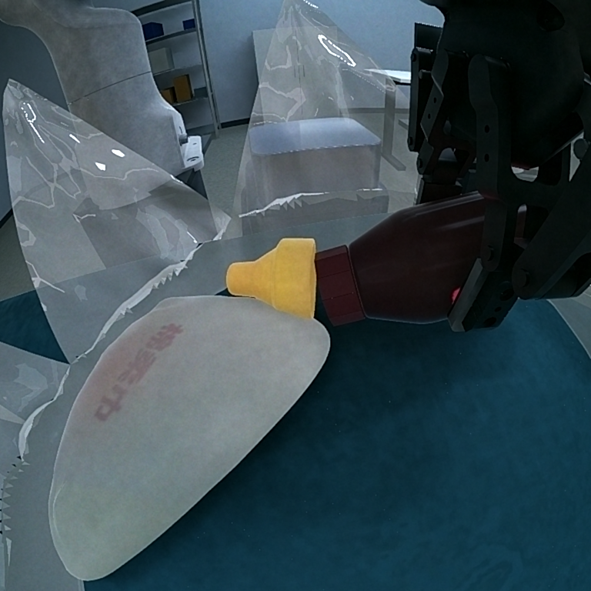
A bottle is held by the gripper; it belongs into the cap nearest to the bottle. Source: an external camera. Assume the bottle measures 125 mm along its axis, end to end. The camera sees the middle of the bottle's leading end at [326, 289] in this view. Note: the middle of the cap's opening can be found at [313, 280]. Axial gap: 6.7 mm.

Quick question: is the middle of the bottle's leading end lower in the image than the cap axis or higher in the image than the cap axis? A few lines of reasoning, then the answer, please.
Leading end at [326, 289], cap at [313, 280]
Gap along the axis ≈ 6.7 mm
Pushed straight in, it lands at [312, 289]
Its miss has a component of 8.8 px down in the image
Scale that way ≈ 1.99 px/mm
Offset = 8.8 / 1.99 = 4.4 mm
Answer: Lower

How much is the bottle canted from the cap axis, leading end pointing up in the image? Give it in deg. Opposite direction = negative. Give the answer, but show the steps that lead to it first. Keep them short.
Leading end at [326, 289]
50 mm back along its center line: [424, 264]
If it were straight, that would be at [424, 292]
The difference has a component of 27.8 px up in the image
At about 2.05 px/mm, that's 27.8 / 2.05 = 13.6 mm
Its tail end leans asin(13.6 / 50) = 16° that way, so its leading end points down in the image
Answer: -16

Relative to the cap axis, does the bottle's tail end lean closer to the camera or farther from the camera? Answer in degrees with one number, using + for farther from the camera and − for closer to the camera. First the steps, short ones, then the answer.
If it were straight, the bottle would be seen about 89° from end-on
It's seen about 81° from end-on
Its tail end leans 89 - 81 = 8° closer to the camera, so its leading end points farther from the camera
Answer: -8

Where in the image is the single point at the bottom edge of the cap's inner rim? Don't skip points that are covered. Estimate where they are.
[312, 317]

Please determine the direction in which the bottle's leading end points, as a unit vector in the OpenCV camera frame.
[-0.93, 0.24, 0.26]

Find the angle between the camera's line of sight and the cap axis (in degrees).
86°

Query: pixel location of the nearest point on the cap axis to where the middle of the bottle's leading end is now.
[326, 280]
